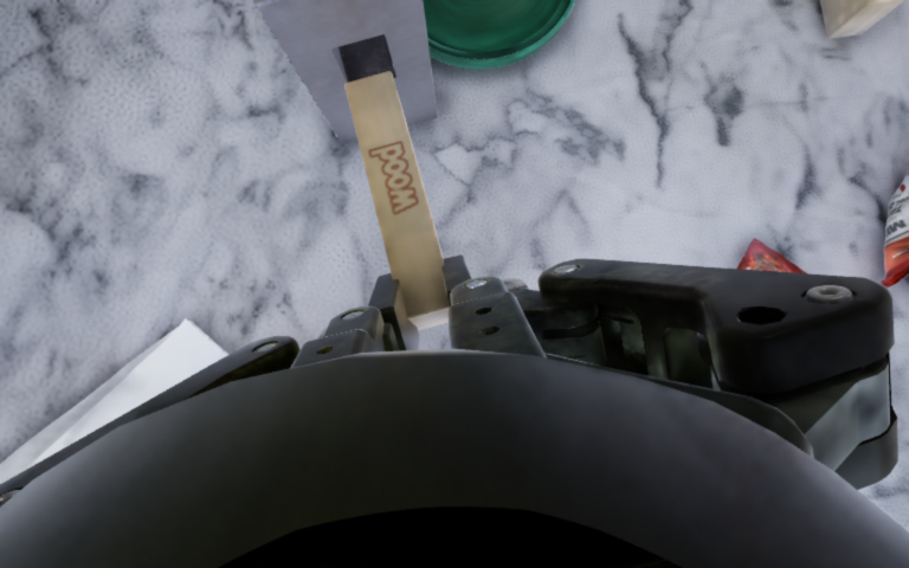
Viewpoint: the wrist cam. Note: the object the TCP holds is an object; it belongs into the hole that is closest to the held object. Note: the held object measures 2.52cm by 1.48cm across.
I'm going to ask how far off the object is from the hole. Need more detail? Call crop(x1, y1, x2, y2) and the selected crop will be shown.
crop(100, 0, 600, 500)
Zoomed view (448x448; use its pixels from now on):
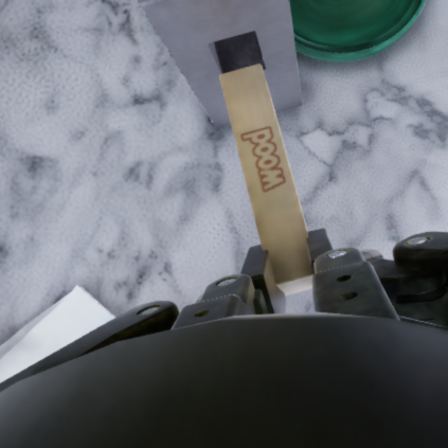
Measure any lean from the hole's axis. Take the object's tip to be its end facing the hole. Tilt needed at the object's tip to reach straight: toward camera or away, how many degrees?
Toward, 6°
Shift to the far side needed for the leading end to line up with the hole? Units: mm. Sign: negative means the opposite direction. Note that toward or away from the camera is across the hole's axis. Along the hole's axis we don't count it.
+2.9
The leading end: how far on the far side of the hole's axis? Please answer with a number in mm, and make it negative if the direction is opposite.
-2.9
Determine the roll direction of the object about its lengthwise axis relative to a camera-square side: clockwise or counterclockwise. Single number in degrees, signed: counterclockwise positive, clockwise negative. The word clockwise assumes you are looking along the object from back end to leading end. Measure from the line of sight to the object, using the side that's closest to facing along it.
+3
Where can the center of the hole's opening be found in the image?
[238, 57]
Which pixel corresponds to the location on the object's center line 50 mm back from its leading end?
[280, 216]
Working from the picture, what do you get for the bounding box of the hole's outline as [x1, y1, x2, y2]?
[207, 30, 266, 80]
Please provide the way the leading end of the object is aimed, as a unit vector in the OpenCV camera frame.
[-0.26, -0.94, 0.22]
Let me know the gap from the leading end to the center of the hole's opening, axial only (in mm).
13.8 mm
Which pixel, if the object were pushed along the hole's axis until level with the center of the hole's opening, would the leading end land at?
[237, 53]
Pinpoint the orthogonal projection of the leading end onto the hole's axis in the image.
[248, 92]
